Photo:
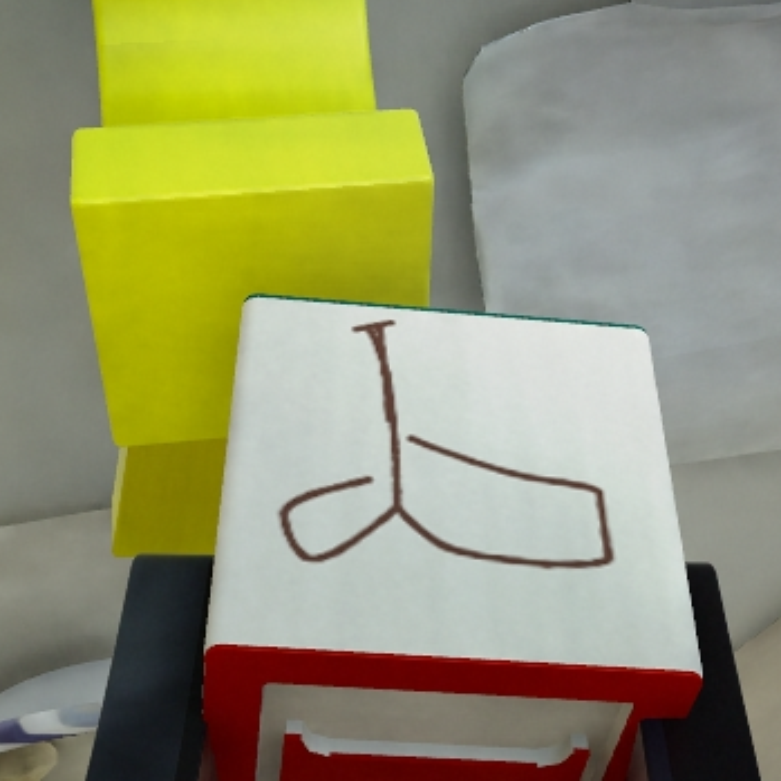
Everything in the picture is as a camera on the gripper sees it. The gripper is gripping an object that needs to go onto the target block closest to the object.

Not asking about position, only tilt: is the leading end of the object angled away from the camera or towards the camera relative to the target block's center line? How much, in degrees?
1° towards
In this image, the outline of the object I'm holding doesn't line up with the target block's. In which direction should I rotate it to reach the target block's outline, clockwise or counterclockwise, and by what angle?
Counterclockwise, 5°.
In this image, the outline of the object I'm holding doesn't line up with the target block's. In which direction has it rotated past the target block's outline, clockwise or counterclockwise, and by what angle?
Clockwise, 5°.
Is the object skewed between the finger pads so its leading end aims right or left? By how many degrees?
1° left
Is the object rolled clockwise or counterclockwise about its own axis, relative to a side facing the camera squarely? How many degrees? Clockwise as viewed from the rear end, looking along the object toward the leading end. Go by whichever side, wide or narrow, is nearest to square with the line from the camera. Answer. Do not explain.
7° clockwise
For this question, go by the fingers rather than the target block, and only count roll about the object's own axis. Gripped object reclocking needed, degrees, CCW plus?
+6°
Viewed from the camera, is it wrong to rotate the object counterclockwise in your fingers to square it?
No
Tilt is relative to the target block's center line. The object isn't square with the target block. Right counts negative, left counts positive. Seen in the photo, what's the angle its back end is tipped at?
8°
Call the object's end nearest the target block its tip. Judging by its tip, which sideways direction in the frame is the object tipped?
Right
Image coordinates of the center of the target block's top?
(264,324)
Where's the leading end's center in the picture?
(425,442)
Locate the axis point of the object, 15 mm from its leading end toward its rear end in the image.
(426,598)
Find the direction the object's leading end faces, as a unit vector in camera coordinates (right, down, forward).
[-0.02, -0.73, 0.69]
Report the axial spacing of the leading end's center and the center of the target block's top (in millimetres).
16.3
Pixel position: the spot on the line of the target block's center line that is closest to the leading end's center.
(277,462)
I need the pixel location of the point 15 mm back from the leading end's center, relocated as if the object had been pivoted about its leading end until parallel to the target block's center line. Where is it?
(454,593)
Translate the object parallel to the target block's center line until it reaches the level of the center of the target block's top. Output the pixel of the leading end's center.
(398,306)
